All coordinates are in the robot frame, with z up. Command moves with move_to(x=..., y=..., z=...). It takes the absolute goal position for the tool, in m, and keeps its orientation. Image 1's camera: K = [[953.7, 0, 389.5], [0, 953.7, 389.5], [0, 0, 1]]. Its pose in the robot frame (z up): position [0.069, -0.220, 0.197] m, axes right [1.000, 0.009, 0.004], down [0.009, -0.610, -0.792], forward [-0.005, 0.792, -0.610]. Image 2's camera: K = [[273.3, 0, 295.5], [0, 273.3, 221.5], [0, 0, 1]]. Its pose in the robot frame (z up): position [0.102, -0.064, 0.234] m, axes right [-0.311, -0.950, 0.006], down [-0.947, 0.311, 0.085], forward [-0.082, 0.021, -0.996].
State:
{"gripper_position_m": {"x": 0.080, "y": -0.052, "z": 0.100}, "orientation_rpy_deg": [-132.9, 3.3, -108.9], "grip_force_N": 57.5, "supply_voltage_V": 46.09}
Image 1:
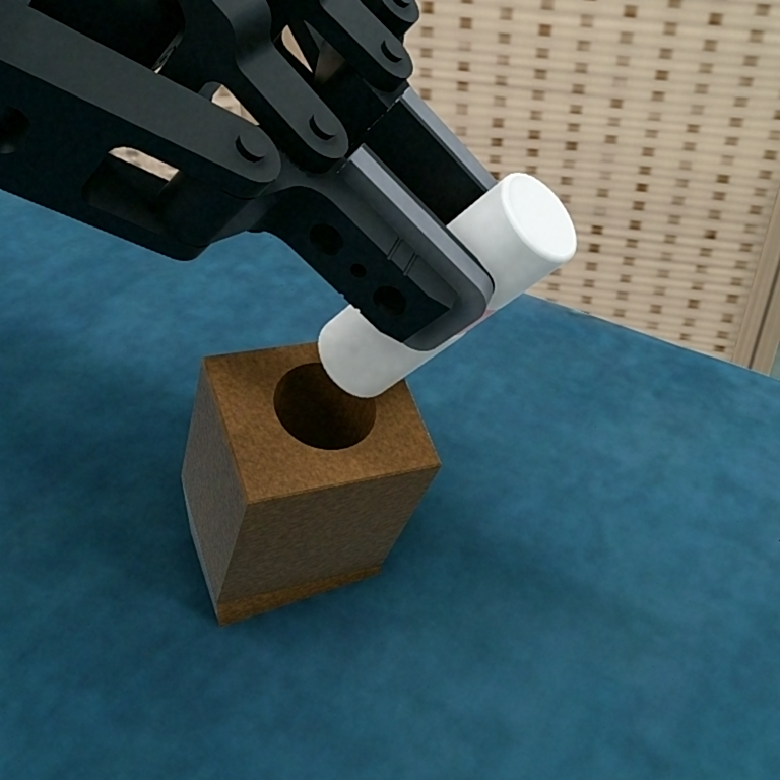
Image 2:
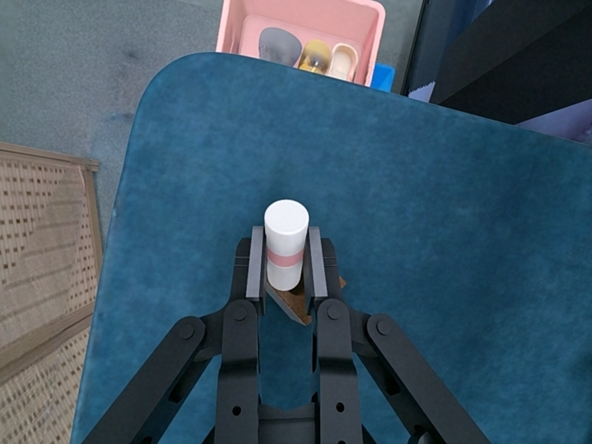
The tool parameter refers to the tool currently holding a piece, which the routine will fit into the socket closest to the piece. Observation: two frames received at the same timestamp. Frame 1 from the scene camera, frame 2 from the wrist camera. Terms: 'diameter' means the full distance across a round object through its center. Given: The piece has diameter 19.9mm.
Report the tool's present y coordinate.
-0.052 m
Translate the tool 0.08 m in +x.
move_to(x=0.160, y=-0.052, z=0.100)
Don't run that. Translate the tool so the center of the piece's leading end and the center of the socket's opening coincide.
move_to(x=0.074, y=-0.061, z=0.094)
